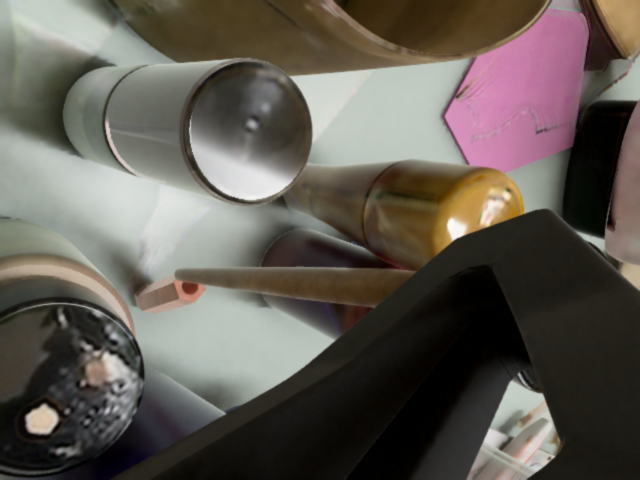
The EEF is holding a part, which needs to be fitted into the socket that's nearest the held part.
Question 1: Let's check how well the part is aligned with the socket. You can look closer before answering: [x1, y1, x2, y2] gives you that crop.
[110, 220, 210, 320]
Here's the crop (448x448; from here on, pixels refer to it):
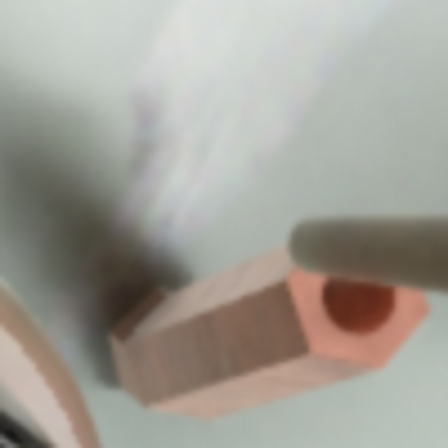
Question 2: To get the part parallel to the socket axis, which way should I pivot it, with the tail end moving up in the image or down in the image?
Up
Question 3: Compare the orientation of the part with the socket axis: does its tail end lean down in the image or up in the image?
Down
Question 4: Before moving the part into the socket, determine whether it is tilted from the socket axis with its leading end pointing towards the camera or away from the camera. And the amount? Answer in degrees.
Away, 3.9°
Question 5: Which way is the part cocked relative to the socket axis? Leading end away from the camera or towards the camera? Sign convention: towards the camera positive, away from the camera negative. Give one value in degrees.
-3.9
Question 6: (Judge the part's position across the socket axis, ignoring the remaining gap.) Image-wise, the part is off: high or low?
High
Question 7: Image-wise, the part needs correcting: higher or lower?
Lower
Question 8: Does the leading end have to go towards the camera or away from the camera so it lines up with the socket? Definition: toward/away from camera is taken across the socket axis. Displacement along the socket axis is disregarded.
Away
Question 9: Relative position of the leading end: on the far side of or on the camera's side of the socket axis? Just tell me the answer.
Camera's side
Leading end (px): [308, 244]
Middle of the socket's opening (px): [359, 296]
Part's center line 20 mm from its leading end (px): [407, 251]
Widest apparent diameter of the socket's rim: 78 px
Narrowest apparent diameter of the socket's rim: 73 px
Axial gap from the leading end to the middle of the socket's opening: 2 mm
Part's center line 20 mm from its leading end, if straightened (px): [412, 200]
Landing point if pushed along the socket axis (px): [300, 247]
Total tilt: 8.9°
